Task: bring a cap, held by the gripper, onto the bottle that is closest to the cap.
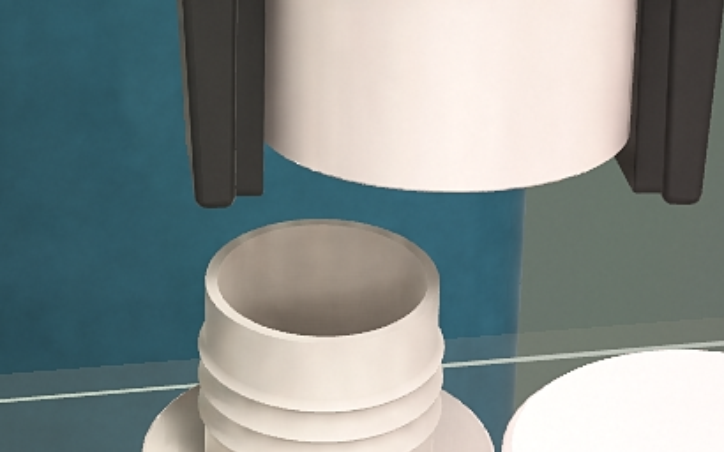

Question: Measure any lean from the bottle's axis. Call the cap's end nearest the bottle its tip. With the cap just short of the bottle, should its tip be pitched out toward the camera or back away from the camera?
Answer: Back away from the camera
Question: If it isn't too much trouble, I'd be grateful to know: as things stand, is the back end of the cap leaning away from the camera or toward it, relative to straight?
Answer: Away
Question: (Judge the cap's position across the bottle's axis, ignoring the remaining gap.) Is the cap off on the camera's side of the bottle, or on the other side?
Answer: the camera's side
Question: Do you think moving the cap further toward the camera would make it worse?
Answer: Yes
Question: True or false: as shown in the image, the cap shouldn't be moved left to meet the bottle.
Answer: False
